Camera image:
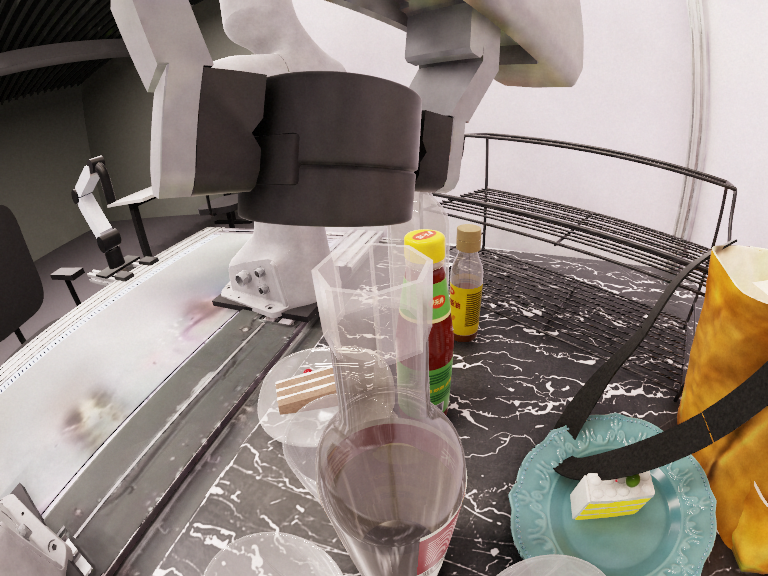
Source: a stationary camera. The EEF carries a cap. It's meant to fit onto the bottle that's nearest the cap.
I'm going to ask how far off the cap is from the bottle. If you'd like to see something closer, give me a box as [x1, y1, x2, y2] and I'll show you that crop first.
[90, 0, 550, 460]
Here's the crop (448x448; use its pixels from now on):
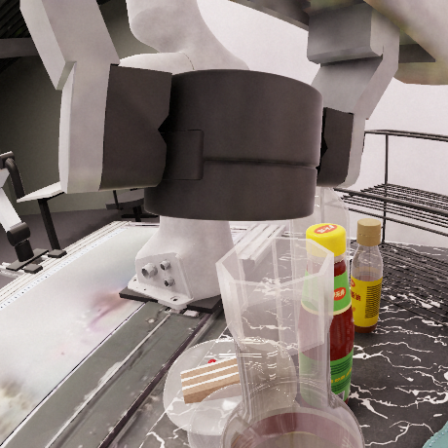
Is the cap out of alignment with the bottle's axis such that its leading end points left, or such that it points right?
left
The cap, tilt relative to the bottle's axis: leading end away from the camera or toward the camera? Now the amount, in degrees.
9 degrees toward
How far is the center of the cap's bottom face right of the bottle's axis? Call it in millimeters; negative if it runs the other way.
-8.8
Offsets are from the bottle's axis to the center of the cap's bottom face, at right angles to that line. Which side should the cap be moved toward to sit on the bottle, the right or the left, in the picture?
right
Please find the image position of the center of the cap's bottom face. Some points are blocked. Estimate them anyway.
[228, 208]
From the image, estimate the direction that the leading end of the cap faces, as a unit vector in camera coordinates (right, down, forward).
[-0.07, 0.94, 0.33]
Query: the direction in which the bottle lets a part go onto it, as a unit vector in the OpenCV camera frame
[0.06, 0.87, 0.49]
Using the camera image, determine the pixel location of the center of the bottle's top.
[274, 258]
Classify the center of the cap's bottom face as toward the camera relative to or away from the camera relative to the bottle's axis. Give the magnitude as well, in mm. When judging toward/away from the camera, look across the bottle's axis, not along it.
10.2 mm toward
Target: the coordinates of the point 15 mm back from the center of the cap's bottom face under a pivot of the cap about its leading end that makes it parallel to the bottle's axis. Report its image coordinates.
[220, 132]
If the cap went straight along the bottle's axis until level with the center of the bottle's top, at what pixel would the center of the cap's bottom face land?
[239, 282]
